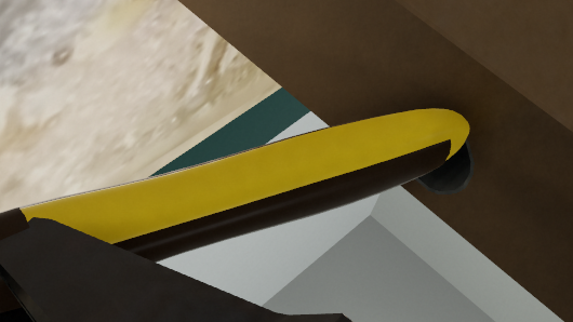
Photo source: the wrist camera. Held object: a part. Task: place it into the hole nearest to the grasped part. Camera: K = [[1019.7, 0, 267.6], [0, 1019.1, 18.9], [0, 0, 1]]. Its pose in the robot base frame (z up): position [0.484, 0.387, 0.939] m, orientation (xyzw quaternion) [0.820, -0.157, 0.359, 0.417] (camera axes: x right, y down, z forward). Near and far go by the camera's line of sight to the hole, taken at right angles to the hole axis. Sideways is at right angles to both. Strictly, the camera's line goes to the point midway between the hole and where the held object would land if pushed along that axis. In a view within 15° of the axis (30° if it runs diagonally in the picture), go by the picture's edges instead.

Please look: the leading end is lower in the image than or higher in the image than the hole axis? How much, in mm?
higher, 0.5 mm
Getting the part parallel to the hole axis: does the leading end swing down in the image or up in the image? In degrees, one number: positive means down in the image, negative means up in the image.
-18
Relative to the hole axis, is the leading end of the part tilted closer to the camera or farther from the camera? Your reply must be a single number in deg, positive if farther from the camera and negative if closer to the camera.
-5
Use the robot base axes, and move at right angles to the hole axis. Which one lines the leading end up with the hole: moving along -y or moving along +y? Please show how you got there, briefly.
Move down in the image ≈ 0.5 mm, along [-0.08, -0.27, 0.96]
Move farther from the camera ≈ 9.4 mm, along [-0.27, -0.92, -0.28]
y: 0.5 × -0.27 + 9.4 × -0.92 = -8.8 mm
Final answer: -y
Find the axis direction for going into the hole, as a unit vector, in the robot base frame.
[0.96, -0.28, 0.00]
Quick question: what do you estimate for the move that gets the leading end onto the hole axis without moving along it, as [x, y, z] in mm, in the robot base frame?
[-2.6, -8.8, -2.1]
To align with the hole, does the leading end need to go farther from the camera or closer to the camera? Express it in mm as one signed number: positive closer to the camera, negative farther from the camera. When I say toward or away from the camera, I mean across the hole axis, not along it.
-9.4
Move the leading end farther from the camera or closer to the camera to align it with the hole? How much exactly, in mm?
farther, 9.4 mm
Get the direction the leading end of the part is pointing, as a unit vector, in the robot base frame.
[0.91, -0.28, 0.31]
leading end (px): (462, 129)
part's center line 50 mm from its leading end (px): (146, 221)
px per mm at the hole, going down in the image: 6.8
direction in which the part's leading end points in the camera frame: [0.84, -0.16, 0.51]
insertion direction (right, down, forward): [0.65, -0.37, 0.66]
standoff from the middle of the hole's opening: 2.1 mm
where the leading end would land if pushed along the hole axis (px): (470, 123)
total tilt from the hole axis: 18°
